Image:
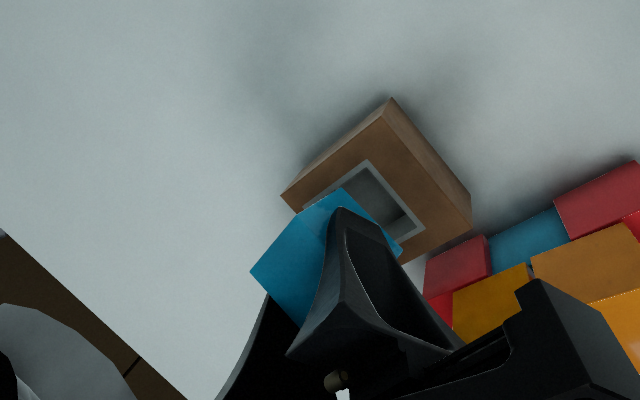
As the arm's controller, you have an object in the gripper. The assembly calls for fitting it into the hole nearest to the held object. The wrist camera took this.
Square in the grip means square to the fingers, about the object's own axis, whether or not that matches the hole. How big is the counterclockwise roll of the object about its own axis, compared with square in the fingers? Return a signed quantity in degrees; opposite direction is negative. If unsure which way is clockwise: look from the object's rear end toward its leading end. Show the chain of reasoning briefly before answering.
Across its leading end, its midline runs from (318, 213) to (376, 273)
Square in the fingers, that would run from (318, 212) to (375, 273)
So it's rolled about 1° counterclockwise
Final answer: 1
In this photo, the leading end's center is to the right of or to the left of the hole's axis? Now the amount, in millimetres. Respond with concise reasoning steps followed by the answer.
Leading end at (346, 243), hole at (361, 217)
Gap along the axis ≈ 22.8 mm
Pushed straight in, it lands at (356, 219)
Its miss has a component of 3.7 px left
Scale that way ≈ 1.94 px/mm
Offset = 3.7 / 1.94 = 1.9 mm
Final answer: left, 1.9 mm
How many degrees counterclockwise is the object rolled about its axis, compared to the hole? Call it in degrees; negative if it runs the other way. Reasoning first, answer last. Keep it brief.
Across its leading end, its midline runs from (318, 213) to (376, 273)
Matched to the hole, that would run from (323, 208) to (370, 277)
So it's rolled about 12° counterclockwise
Final answer: 12
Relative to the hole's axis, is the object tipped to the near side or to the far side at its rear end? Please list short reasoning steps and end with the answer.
Leading end at (346, 243)
30 mm back along its center line: (315, 271)
If it were straight, that would be at (329, 283)
The difference has a component of 3.7 px to the near side
At about 1.84 px/mm, that's 3.7 / 1.84 = 2.0 mm
Its rear end leans asin(2.0 / 30) = 4° that way, so its leading end points to the far side
Final answer: near side
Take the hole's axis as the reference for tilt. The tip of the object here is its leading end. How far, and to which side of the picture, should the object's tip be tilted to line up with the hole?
14° to the left
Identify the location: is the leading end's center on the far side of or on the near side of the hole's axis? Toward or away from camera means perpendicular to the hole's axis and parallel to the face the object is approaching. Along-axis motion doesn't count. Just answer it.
far side
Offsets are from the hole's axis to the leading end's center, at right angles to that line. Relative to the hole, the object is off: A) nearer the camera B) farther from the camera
B
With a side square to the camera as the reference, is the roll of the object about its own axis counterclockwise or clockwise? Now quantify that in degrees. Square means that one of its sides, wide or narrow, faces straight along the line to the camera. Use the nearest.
counterclockwise, 2°
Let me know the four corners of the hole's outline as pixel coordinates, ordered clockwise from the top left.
(308, 208), (366, 166), (417, 227), (357, 261)
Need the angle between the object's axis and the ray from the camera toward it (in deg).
35°
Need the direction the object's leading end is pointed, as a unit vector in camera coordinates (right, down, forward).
[0.48, -0.30, 0.83]
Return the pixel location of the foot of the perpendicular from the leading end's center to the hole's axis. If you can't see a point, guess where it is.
(351, 241)
